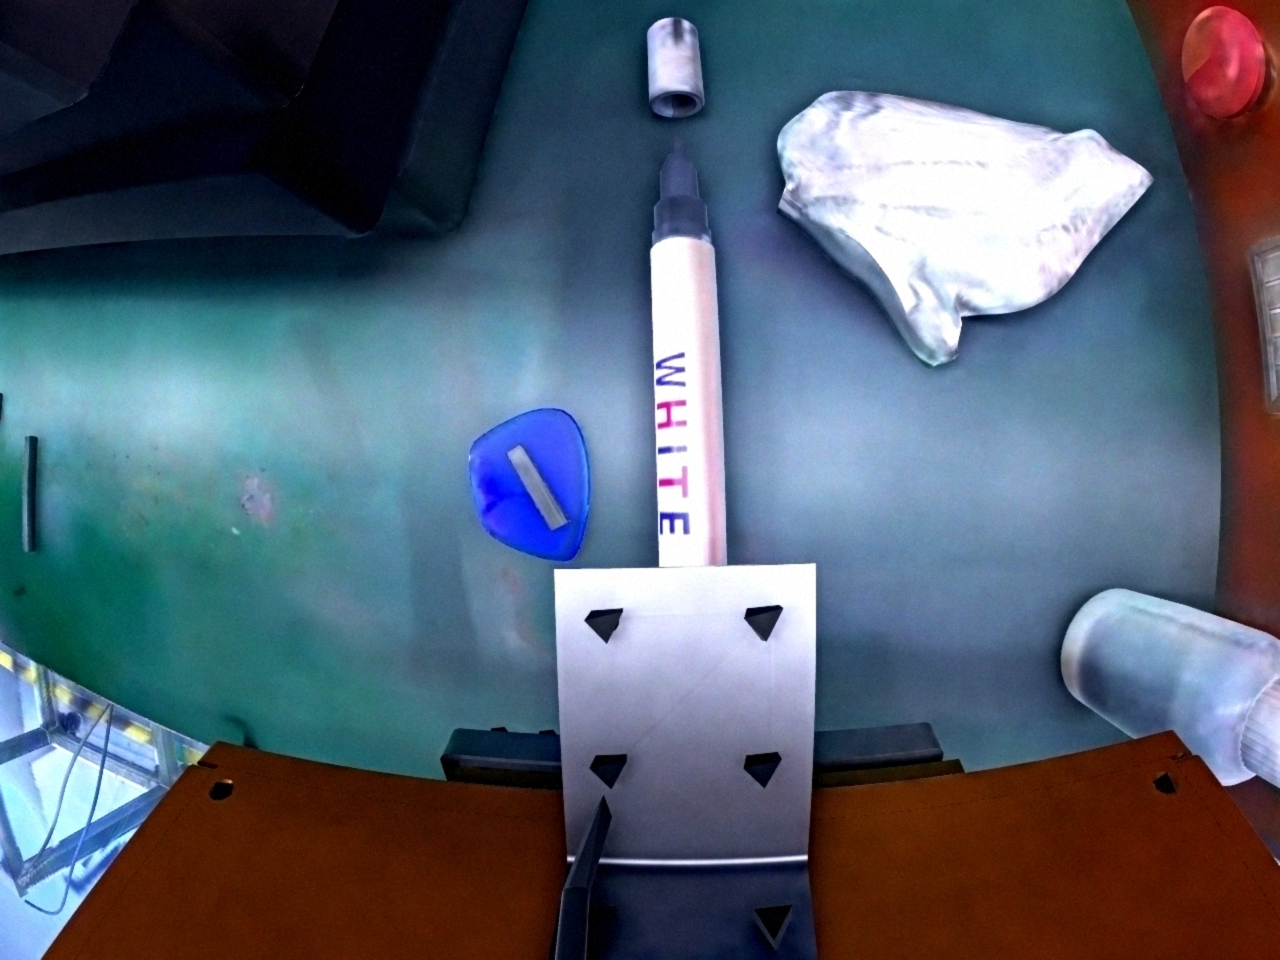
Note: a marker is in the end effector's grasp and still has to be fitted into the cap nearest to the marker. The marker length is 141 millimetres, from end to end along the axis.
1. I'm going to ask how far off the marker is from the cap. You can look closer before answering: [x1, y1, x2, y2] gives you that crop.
[570, 60, 750, 240]
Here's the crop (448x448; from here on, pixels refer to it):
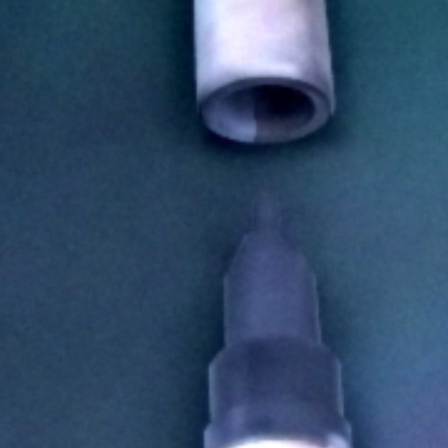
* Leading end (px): (264, 190)
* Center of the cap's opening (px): (266, 110)
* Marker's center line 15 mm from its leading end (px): (271, 306)
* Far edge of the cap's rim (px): (267, 135)
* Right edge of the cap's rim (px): (316, 109)
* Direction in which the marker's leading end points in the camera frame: [-0.03, -1.00, 0.03]
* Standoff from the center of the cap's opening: 11.9 mm
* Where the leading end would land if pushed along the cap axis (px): (259, 102)
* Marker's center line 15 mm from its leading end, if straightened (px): (271, 309)
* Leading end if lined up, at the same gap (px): (271, 198)
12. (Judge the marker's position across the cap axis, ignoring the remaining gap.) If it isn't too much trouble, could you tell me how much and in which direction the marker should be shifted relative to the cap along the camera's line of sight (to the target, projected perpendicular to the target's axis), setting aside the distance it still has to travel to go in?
1.9 mm away from the camera
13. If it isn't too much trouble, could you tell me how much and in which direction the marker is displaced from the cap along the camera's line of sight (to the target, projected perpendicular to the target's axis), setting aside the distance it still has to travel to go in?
1.9 mm toward the camera
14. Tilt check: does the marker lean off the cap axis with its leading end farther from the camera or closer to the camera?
Farther
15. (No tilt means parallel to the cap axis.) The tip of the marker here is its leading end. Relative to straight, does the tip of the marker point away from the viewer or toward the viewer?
away
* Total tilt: 3°
